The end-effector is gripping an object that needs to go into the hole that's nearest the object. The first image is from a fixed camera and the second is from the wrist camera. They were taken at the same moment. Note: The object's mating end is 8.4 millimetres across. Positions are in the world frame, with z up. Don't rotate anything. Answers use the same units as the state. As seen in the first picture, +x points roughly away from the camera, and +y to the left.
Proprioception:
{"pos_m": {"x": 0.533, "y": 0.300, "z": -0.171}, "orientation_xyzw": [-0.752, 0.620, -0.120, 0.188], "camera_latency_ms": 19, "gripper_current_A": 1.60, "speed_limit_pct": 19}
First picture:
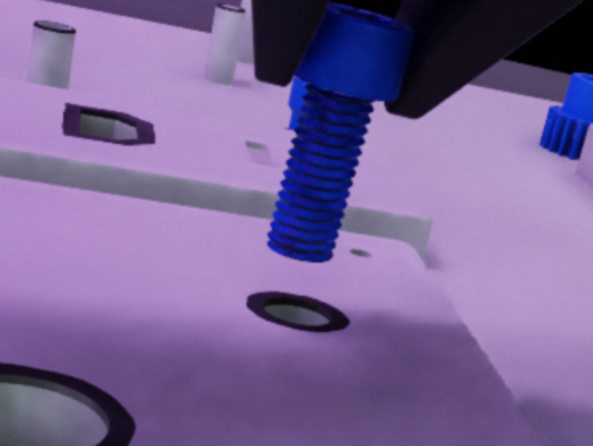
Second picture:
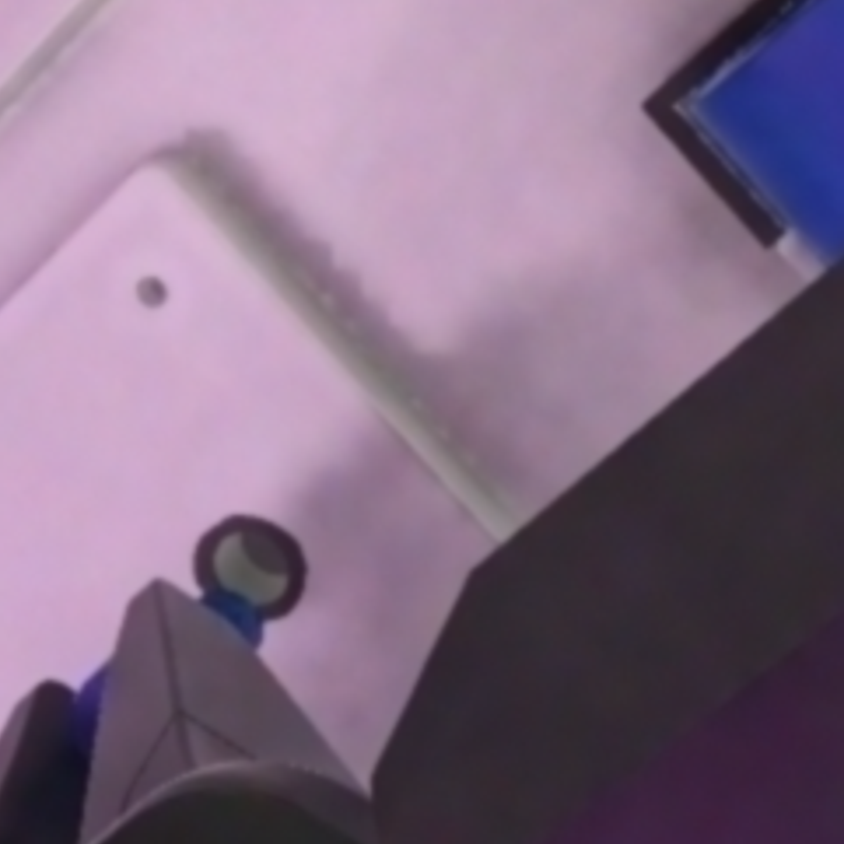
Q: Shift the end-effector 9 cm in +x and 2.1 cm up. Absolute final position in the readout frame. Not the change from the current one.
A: {"x": 0.623, "y": 0.300, "z": -0.150}
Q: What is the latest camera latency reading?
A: 19 ms
